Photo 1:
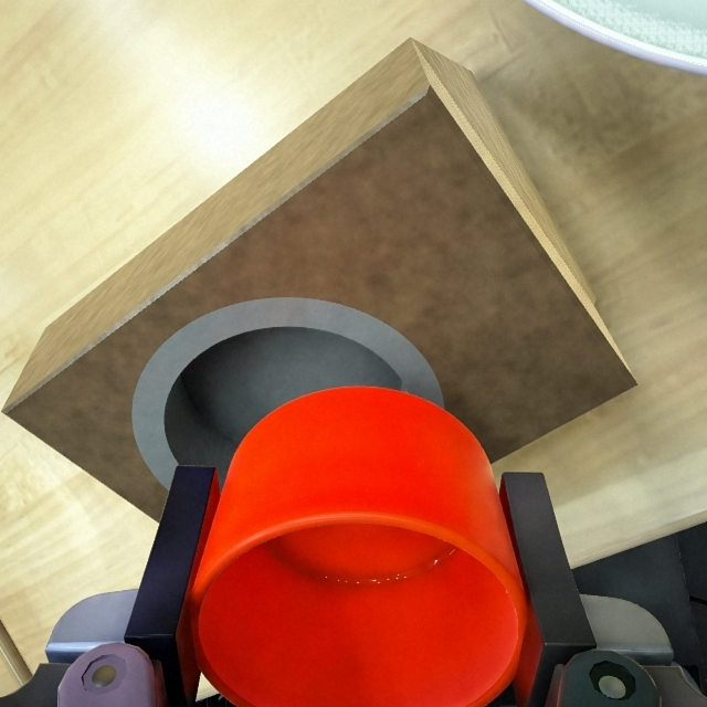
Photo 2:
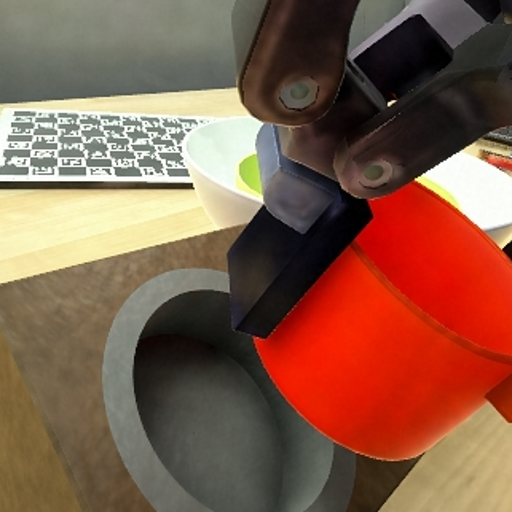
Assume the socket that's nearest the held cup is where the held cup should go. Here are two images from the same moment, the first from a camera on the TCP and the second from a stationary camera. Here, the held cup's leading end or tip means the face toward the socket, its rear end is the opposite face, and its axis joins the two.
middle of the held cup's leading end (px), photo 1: (360, 487)
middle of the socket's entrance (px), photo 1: (290, 429)
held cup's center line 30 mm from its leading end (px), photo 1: (357, 614)
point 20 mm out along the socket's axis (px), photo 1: (287, 498)
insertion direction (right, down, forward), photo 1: [-0.04, -0.58, 0.81]
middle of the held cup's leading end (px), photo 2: (340, 352)
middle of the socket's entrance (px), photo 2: (240, 390)
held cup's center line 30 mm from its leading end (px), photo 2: (422, 264)
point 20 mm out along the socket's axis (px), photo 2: (291, 344)
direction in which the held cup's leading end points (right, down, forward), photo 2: [-0.50, 0.76, 0.41]
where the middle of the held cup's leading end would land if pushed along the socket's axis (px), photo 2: (289, 395)
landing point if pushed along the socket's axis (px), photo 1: (355, 420)
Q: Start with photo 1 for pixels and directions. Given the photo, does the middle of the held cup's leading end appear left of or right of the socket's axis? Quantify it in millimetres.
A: right, 14.2 mm
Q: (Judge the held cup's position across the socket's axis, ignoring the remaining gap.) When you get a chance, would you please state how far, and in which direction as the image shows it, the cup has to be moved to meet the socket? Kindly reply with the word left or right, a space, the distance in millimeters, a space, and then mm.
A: left 14.2 mm
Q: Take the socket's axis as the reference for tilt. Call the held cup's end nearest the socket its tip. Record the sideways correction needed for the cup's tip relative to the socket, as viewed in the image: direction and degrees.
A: Left, 3.5°
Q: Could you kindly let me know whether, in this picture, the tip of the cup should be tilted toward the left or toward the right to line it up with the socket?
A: The tip should be tilted toward the left.
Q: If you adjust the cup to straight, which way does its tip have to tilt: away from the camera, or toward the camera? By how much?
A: Toward the camera, 4.2 degrees
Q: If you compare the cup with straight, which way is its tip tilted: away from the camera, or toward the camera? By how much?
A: Away from the camera, 4.2 degrees
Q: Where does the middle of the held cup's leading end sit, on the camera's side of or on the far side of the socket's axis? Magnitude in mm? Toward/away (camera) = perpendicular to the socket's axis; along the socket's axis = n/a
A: camera's side, 2.6 mm
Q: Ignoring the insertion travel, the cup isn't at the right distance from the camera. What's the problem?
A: It's too close to the camera.
